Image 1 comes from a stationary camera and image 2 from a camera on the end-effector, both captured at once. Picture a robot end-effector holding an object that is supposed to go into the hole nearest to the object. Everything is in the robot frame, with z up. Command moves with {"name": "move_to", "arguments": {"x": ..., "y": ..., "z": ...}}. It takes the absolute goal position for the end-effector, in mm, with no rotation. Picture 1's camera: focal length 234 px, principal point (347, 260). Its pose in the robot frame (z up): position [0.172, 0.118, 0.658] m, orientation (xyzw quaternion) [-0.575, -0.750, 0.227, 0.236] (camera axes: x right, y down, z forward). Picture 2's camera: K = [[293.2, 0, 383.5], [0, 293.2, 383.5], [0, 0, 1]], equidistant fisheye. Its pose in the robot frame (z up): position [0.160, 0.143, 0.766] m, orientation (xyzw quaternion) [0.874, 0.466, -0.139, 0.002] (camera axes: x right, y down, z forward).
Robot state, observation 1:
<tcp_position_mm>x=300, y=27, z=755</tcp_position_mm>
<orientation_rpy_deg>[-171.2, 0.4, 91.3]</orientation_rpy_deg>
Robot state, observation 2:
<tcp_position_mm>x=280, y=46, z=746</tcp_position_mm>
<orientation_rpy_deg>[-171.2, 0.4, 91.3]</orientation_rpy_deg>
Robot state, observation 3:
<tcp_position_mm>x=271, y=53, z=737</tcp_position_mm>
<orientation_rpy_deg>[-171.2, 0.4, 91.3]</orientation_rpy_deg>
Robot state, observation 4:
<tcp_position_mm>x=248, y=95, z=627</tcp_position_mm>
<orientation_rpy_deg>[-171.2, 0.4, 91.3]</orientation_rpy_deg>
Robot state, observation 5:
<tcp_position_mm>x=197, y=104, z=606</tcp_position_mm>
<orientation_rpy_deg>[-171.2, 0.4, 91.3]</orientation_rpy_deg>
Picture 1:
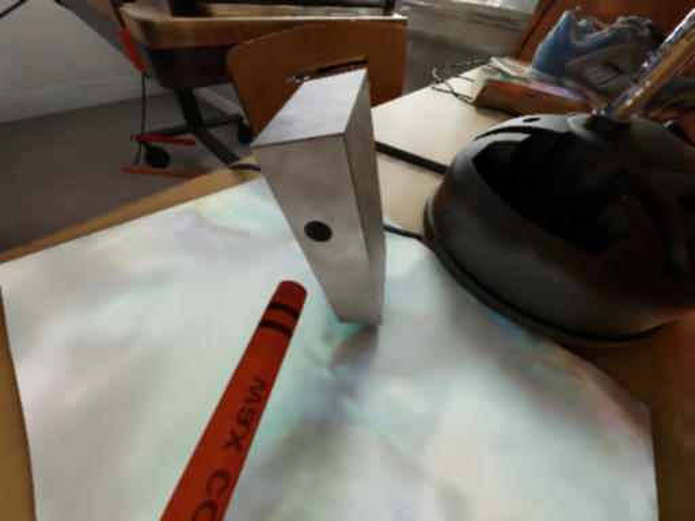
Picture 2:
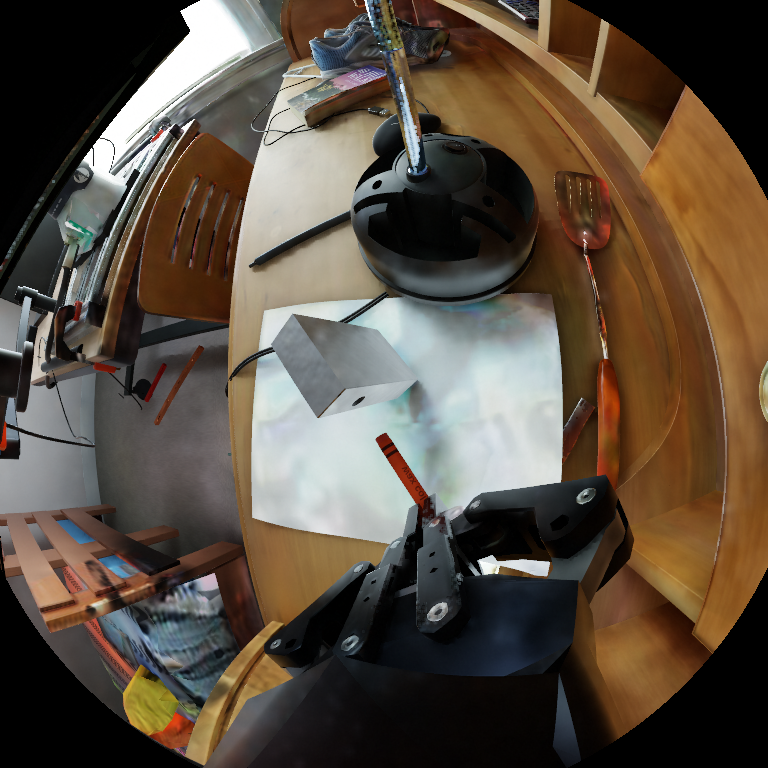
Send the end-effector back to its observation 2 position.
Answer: {"name": "move_to", "arguments": {"x": 280, "y": 46, "z": 746}}
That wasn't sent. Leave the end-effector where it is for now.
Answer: {"name": "move_to", "arguments": {"x": 197, "y": 104, "z": 606}}
